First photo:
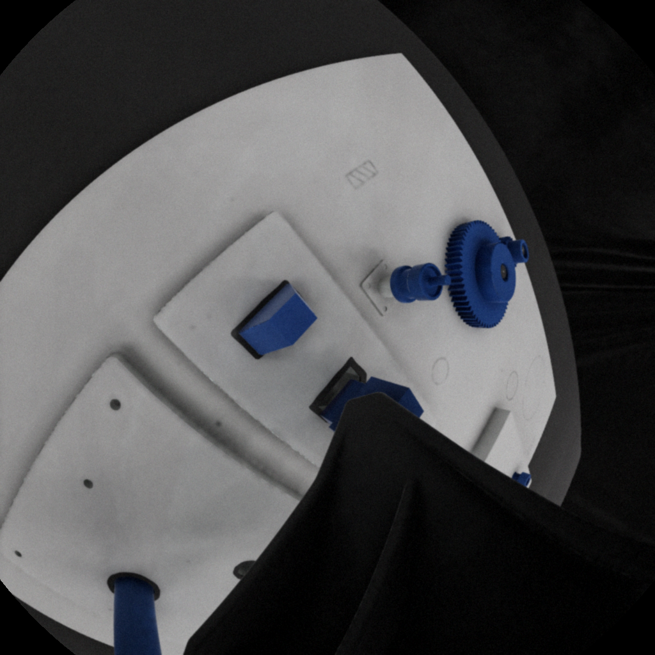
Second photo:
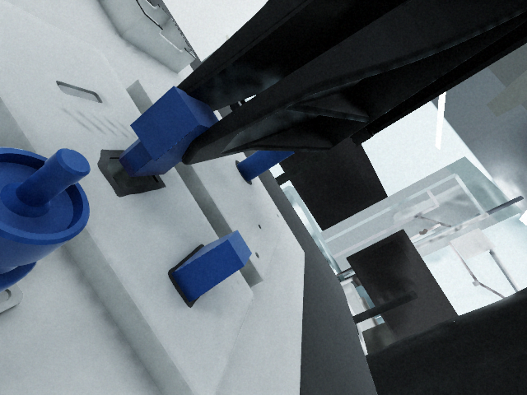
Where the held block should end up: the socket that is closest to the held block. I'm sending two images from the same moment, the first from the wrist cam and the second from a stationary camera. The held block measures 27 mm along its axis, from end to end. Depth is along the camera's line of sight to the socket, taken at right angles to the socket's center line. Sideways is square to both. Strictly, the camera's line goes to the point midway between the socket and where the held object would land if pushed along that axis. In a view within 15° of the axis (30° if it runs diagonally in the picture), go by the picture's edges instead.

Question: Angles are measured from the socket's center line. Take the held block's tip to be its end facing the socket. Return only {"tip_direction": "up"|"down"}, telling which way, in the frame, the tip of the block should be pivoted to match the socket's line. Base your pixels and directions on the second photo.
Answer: {"tip_direction": "up"}
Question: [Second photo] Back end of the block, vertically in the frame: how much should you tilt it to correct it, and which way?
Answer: 3°, down
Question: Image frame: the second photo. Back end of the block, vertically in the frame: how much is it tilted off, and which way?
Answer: 3°, up
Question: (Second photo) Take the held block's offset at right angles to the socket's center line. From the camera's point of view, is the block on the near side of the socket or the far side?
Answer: The far side.
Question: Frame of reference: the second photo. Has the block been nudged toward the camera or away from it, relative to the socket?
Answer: Away from it
